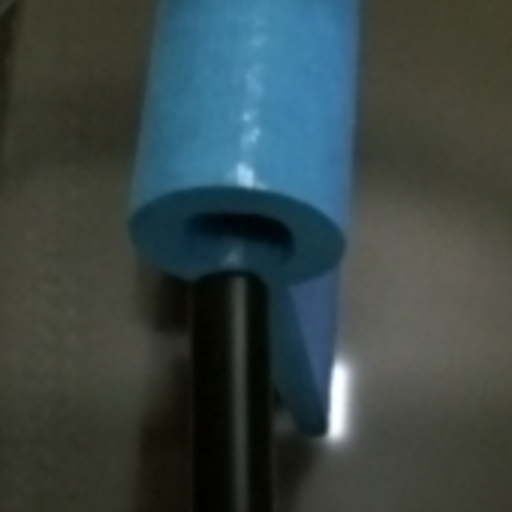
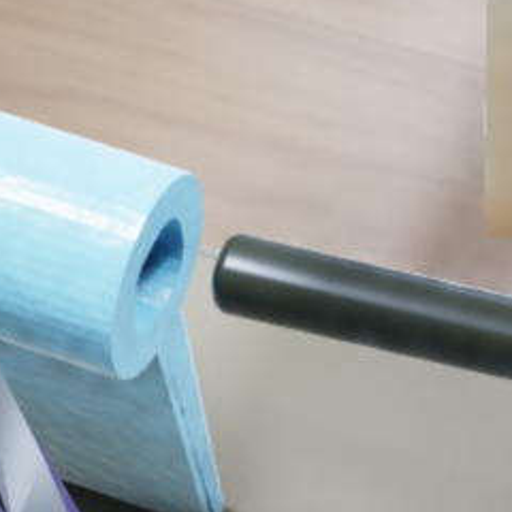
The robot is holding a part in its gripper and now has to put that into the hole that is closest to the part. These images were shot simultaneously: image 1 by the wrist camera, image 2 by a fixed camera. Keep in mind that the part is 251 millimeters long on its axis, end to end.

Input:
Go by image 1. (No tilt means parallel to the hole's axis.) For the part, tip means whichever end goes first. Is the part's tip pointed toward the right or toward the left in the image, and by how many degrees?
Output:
Toward the left, 6°
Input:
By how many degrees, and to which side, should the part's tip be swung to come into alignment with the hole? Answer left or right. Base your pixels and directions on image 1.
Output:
6 degrees, right
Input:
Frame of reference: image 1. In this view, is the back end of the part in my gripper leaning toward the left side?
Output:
No
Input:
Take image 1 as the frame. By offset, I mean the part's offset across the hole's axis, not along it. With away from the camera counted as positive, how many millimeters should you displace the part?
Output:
4.5 mm
